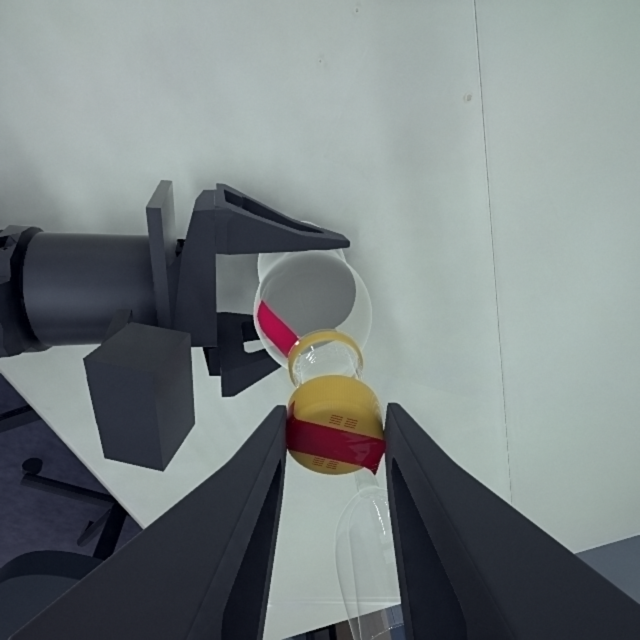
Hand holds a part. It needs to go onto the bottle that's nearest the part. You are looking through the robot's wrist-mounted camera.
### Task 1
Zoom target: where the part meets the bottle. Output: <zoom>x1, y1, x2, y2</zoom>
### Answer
<zoom>240, 290, 470, 520</zoom>
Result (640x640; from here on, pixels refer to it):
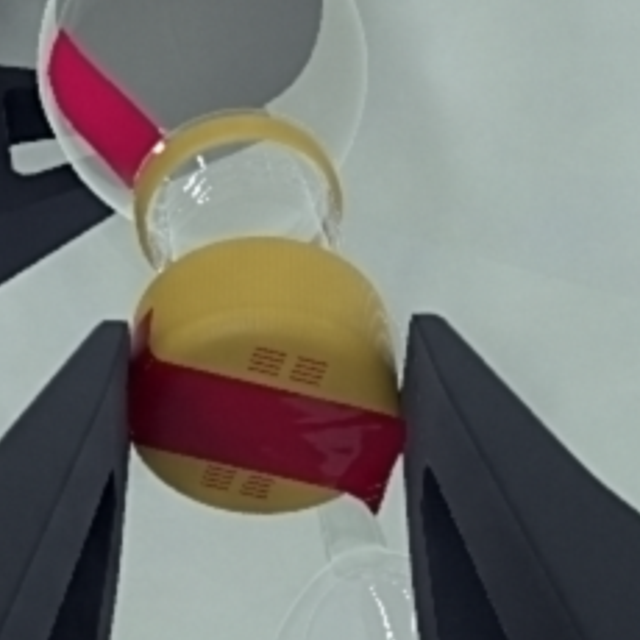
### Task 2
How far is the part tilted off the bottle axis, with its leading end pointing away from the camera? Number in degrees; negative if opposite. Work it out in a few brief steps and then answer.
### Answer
If it were straight, the part would be seen about 43° from end-on
It's seen about 42° from end-on
Its rear end leans 43 - 42 = 1° nearer to the camera, so its leading end points further from the camera
=> 1
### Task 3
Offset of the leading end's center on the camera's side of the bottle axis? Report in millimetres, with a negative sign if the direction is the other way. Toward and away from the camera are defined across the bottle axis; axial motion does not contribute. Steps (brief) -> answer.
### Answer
Leading end at (260, 340), bottle at (253, 270)
Gap along the axis ≈ 23.4 mm
Pushed straight on, it lands at (234, 220)
Its miss has a component of 52.7 px nearer to the camera
Scale that way ≈ 5.84 px/mm
Offset = 52.7 / 5.84 = 9.0 mm
=> 9.0
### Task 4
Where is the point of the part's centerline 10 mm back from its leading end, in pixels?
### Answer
(261, 405)
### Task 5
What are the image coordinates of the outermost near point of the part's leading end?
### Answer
(238, 237)
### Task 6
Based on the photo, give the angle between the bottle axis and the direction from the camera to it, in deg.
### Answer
40
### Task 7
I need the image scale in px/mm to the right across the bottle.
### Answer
7.2
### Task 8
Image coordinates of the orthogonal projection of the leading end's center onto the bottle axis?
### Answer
(282, 394)
